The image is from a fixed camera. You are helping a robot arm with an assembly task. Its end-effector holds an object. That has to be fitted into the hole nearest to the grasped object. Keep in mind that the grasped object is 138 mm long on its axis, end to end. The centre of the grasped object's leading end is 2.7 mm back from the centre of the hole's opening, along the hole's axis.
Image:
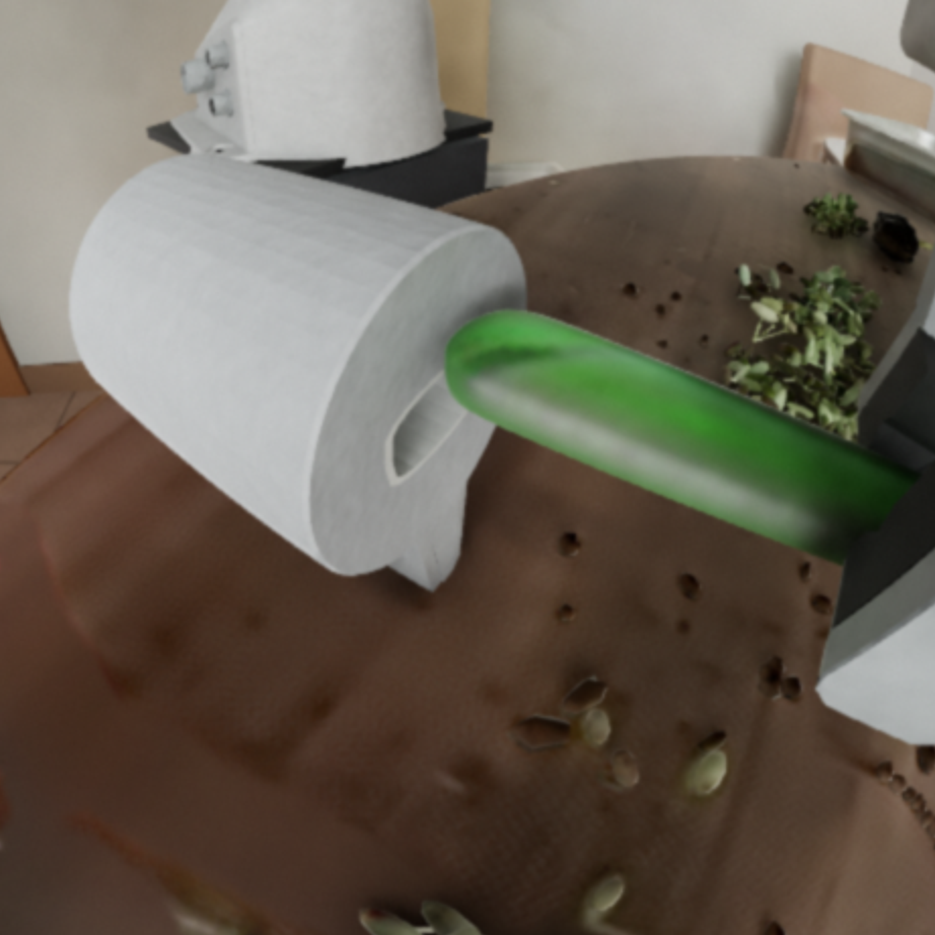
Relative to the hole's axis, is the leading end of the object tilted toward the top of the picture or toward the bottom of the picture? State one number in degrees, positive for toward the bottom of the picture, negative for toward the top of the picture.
-1
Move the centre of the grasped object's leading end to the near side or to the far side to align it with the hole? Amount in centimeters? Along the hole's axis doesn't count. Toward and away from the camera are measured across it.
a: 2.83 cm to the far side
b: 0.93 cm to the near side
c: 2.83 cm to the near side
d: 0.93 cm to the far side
d
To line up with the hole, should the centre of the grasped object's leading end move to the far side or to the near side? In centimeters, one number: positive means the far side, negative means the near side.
0.93
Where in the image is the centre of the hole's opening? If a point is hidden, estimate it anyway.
[439, 412]
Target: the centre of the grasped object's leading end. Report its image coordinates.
[458, 341]
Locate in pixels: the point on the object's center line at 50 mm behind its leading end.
[868, 515]
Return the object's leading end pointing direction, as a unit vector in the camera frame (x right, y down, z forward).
[-0.85, -0.36, 0.37]
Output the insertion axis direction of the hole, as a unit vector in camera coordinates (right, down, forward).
[-0.86, -0.36, 0.37]
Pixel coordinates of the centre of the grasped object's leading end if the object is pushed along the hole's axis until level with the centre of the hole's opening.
[439, 333]
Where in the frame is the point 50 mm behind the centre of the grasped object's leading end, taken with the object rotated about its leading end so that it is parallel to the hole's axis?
[869, 511]
